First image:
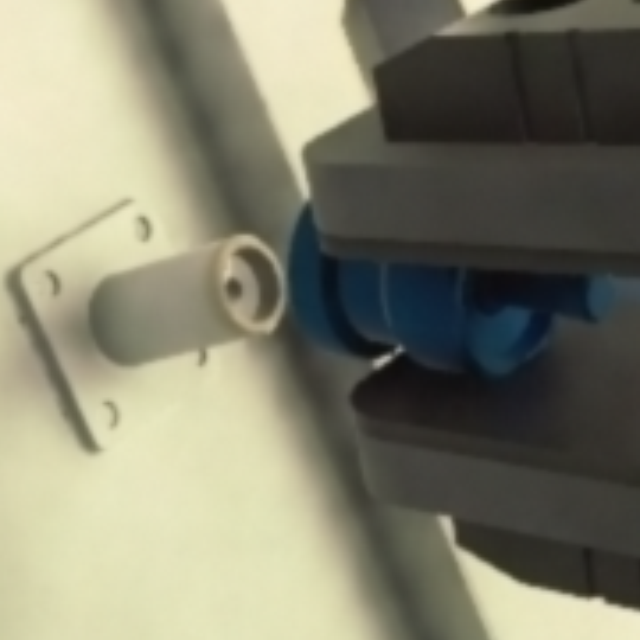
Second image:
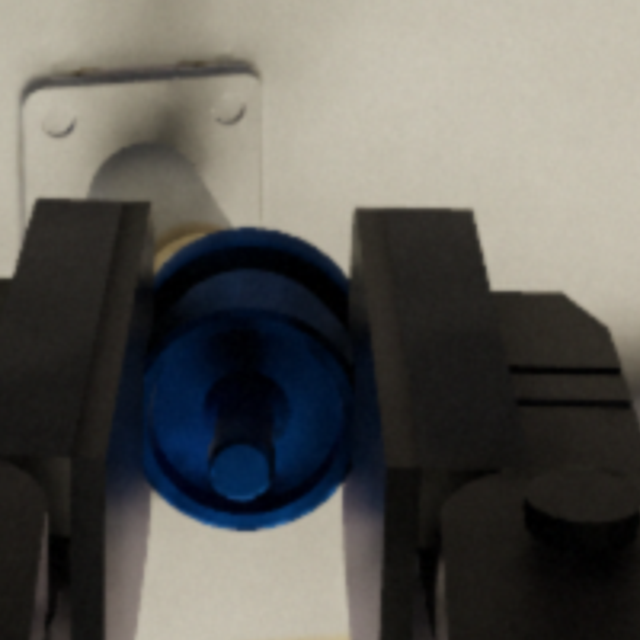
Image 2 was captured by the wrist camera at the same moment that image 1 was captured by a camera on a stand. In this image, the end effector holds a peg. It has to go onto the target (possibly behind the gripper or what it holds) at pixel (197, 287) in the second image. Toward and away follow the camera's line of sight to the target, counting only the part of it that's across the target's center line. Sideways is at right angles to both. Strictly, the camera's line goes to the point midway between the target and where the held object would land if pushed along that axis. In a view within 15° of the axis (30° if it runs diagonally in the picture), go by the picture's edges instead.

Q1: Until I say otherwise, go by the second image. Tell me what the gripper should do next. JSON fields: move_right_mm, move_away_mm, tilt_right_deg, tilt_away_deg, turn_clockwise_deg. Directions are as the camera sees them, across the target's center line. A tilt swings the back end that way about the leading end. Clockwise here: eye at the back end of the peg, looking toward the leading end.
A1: {"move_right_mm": -1.7, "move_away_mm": 1.8, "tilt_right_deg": 11, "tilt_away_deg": 13, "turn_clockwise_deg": 0}

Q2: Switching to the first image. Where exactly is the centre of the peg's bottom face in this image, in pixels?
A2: (345, 260)

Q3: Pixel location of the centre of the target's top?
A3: (253, 285)

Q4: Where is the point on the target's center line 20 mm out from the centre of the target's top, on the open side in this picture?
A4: (452, 235)

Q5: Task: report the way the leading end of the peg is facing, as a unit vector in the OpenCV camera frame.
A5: [-0.71, -0.11, 0.70]

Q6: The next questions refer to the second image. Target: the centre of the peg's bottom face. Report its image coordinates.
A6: (252, 331)

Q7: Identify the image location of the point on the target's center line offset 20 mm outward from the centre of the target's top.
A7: (273, 428)

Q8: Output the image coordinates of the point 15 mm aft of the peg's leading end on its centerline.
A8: (247, 422)

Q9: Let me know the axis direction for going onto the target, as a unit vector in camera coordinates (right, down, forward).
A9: [-0.21, -0.37, 0.91]

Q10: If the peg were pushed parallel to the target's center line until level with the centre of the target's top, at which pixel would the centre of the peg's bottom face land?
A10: (208, 253)

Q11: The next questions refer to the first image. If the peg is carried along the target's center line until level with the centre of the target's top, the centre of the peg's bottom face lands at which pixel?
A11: (232, 288)
